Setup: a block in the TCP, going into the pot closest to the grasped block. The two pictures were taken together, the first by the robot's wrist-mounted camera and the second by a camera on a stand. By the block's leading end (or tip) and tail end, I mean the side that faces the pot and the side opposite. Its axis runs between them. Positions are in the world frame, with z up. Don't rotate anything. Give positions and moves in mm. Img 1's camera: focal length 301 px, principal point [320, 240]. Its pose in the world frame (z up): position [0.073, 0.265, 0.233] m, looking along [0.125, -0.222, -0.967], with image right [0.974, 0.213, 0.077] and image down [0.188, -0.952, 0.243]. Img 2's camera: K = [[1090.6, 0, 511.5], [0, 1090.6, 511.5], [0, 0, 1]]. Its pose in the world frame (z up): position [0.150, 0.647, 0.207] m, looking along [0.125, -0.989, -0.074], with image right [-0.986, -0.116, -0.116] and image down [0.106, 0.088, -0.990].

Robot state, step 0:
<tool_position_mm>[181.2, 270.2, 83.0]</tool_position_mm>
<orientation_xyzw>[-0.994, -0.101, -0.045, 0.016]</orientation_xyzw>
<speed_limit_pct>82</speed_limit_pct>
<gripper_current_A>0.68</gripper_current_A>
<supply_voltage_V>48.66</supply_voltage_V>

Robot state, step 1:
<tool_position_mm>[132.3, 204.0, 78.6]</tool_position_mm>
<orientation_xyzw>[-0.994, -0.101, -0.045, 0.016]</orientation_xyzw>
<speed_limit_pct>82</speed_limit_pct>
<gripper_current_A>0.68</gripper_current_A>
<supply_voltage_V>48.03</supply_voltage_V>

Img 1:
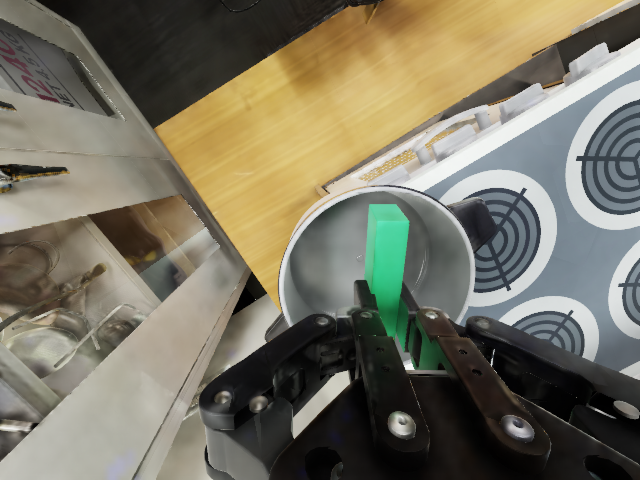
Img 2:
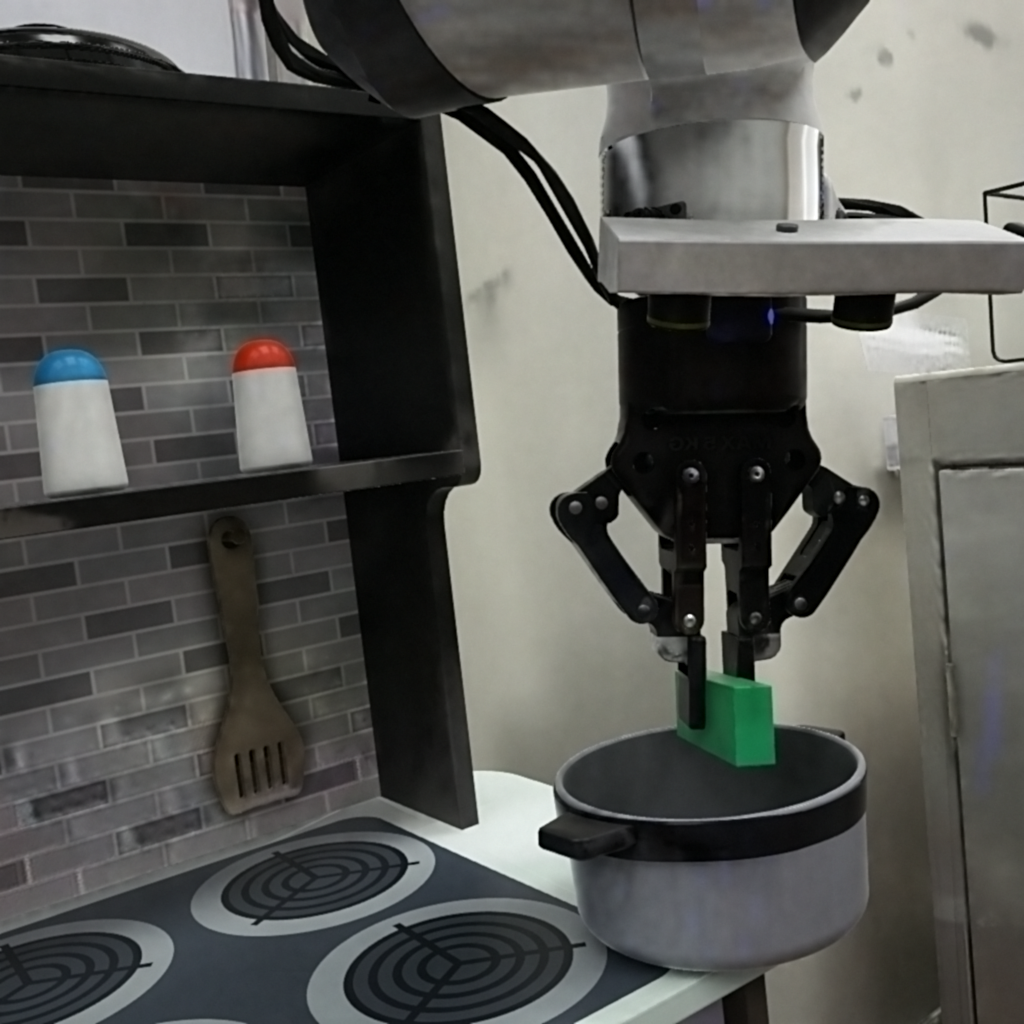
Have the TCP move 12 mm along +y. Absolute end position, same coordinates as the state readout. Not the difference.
[132.3, 216.0, 78.6]
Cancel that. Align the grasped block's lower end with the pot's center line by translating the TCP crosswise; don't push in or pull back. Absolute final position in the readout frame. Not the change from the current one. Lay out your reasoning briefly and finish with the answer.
Now at [132.3, 204.0, 78.6]
Move by [6.6, -8.0, 0.0]
x: 132.3 + 6.6 = 138.9
y: 204.0 - 8.0 = 196.0
z: 78.6 + 0.0 = 78.6
Answer: [138.9, 196.0, 78.6]
